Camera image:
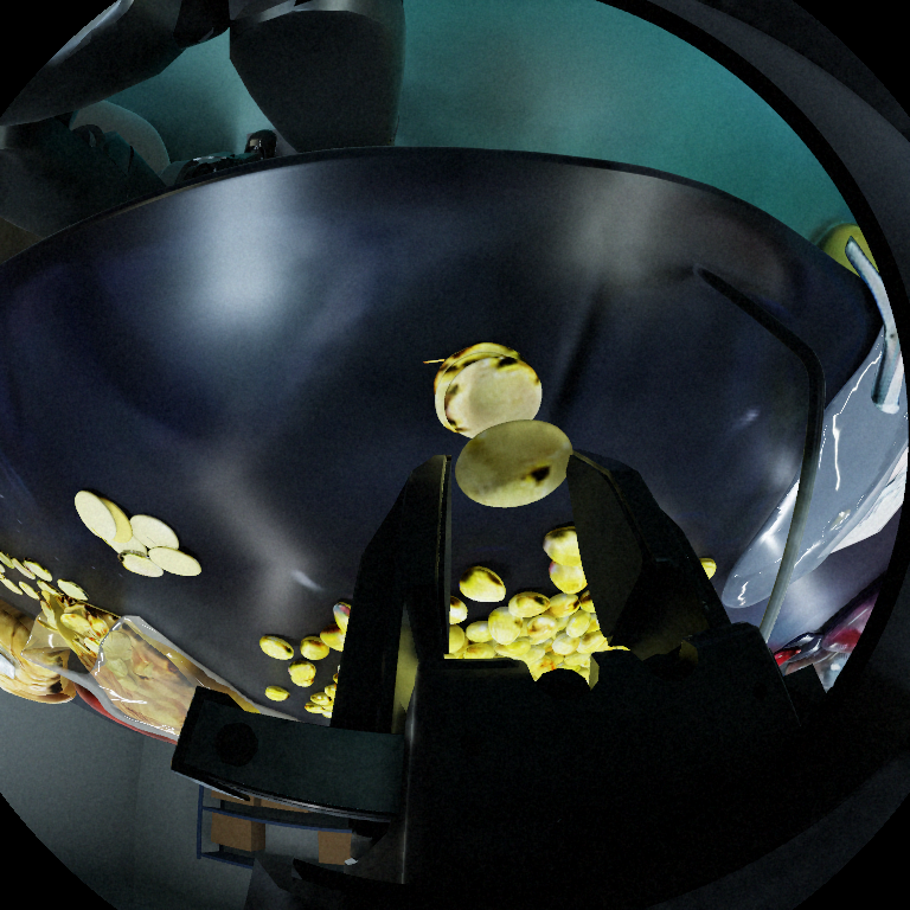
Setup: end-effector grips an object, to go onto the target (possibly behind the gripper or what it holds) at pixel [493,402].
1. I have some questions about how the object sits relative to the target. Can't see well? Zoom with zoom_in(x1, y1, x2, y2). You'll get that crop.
zoom_in(410, 350, 620, 560)
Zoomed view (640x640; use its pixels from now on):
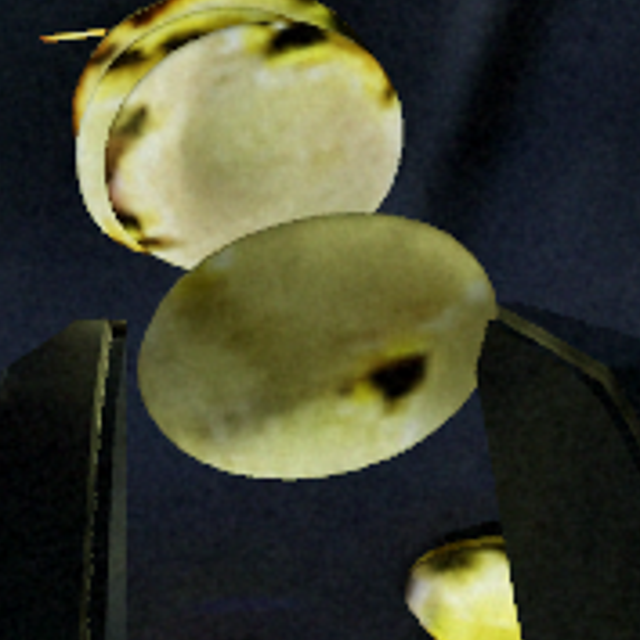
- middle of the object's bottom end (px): (317, 342)
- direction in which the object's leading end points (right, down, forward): [-0.10, -0.70, 0.71]
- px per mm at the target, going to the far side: 7.5
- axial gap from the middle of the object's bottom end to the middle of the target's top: 30.1 mm
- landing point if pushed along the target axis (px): (257, 163)

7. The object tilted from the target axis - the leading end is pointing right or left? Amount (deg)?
1° right

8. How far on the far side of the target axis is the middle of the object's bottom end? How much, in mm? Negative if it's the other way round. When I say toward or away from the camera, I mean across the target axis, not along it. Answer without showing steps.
0.4

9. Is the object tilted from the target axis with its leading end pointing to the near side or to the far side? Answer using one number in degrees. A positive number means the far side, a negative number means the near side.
-4

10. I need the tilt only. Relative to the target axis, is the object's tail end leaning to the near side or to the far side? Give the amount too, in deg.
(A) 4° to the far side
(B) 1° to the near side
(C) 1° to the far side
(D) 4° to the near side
A
